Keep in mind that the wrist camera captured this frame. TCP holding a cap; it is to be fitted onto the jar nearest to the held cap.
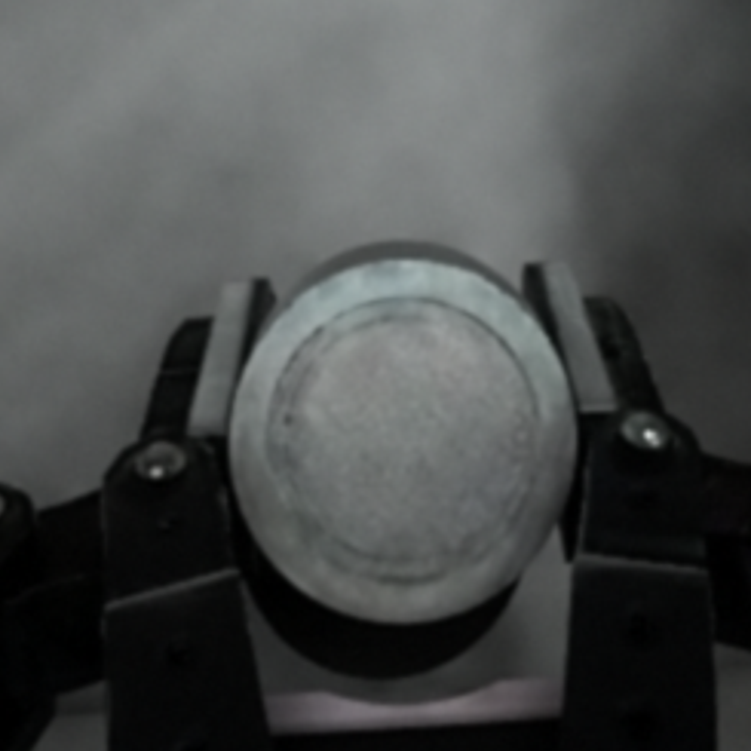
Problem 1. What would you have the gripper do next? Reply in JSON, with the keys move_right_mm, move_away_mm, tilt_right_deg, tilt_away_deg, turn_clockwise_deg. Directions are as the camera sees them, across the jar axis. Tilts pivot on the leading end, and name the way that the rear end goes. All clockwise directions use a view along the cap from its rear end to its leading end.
{"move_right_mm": -3.3, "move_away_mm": 20.4, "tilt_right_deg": 1, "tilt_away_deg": 1, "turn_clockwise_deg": 0}
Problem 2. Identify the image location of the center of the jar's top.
(384, 525)
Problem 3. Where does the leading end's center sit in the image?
(401, 403)
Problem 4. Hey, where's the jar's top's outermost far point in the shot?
(394, 681)
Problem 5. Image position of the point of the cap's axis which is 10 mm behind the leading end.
(403, 431)
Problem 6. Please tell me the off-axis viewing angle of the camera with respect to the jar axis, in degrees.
23°
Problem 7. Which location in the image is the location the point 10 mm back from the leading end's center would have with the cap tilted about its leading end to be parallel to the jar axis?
(404, 432)
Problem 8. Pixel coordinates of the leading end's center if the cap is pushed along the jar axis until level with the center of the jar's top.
(398, 370)
